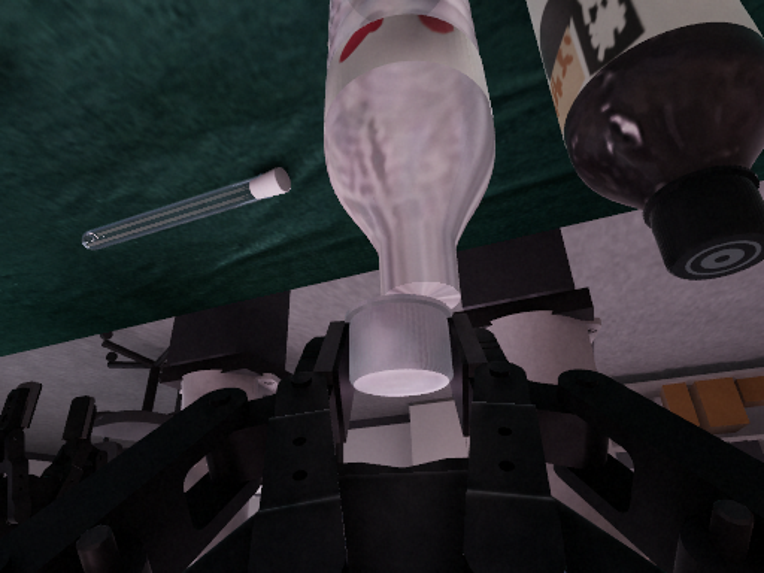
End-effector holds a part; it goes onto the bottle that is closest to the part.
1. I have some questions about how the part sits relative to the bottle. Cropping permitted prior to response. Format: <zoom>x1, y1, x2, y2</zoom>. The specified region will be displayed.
<zoom>290, 190, 540, 440</zoom>
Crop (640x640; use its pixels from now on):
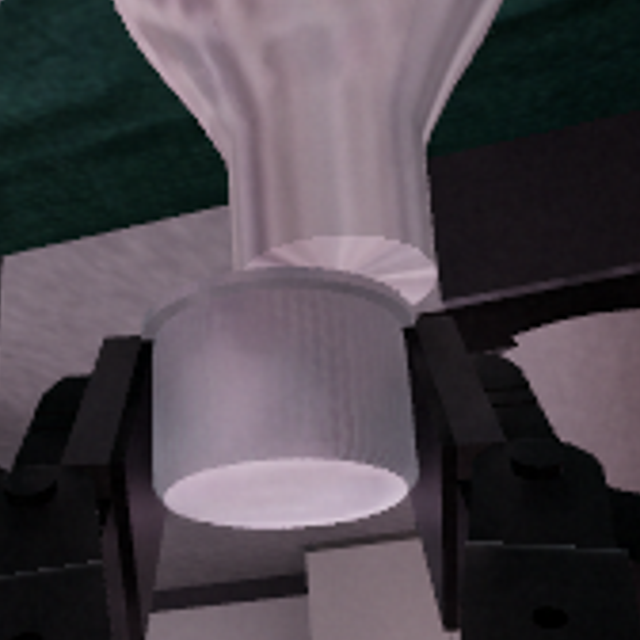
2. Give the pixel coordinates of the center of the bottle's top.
(335, 285)
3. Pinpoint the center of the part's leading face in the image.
(277, 327)
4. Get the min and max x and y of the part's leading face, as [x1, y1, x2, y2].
[141, 265, 413, 377]
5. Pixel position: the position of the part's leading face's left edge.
(142, 335)
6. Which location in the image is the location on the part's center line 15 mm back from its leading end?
(283, 439)
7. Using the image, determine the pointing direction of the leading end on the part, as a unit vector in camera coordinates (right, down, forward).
[-0.03, -0.88, 0.46]
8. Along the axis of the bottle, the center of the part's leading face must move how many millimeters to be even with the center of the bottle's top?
5.5 mm
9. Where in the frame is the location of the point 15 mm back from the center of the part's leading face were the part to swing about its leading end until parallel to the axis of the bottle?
(283, 439)
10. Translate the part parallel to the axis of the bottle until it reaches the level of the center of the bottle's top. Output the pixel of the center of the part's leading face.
(275, 288)
